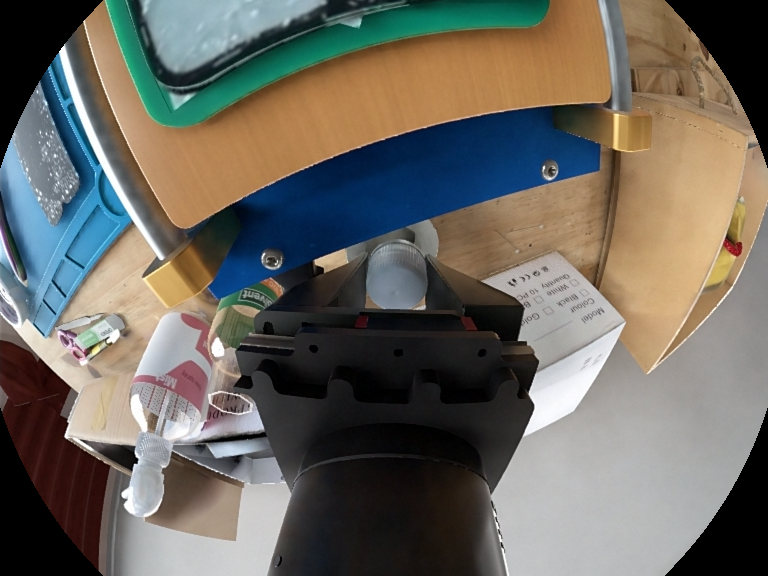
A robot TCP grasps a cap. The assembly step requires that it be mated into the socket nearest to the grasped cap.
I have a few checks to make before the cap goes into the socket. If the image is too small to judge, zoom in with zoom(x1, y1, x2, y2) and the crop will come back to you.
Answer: zoom(320, 190, 440, 310)
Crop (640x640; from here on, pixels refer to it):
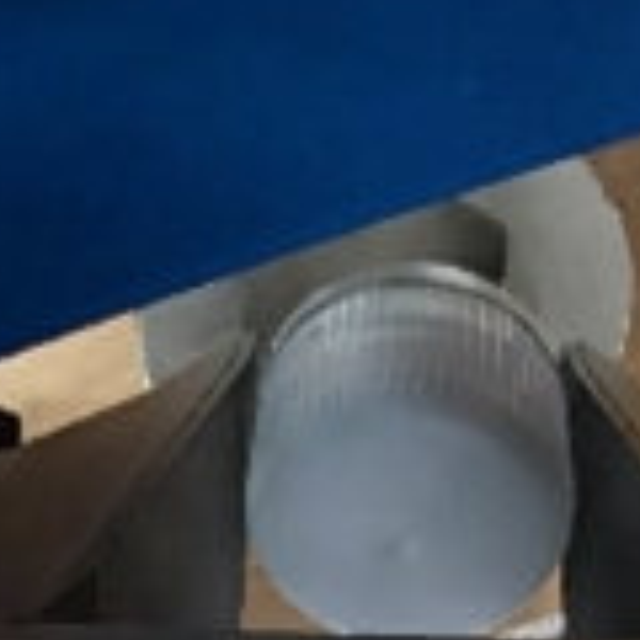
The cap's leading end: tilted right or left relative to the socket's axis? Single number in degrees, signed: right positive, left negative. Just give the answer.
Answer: 12
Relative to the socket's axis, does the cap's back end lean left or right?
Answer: left
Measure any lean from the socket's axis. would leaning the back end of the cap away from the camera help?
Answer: yes
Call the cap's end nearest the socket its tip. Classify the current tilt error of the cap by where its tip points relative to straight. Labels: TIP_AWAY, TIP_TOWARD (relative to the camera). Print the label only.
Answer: TIP_AWAY
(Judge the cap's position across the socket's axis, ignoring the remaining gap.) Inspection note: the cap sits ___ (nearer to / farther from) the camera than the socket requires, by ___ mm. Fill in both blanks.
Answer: Farther from, 2.9 mm
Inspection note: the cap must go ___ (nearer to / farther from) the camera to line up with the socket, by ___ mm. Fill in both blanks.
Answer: Nearer to, 2.9 mm
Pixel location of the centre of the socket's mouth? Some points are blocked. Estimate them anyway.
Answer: (393, 330)
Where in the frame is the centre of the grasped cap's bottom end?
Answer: (413, 394)
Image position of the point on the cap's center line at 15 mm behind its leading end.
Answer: (410, 476)
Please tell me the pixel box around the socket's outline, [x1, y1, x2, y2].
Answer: [240, 192, 540, 455]
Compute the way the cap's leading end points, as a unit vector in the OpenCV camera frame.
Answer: [0.05, -0.61, 0.79]
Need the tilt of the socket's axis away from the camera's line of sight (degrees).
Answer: 33°
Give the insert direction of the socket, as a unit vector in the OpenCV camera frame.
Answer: [-0.17, -0.61, 0.77]
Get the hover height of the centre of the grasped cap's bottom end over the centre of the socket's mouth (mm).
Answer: 8.6 mm
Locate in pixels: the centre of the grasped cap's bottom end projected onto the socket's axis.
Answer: (409, 372)
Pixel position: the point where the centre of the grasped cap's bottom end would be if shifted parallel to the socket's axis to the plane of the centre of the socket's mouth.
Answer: (396, 352)
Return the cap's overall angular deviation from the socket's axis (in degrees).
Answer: 13°
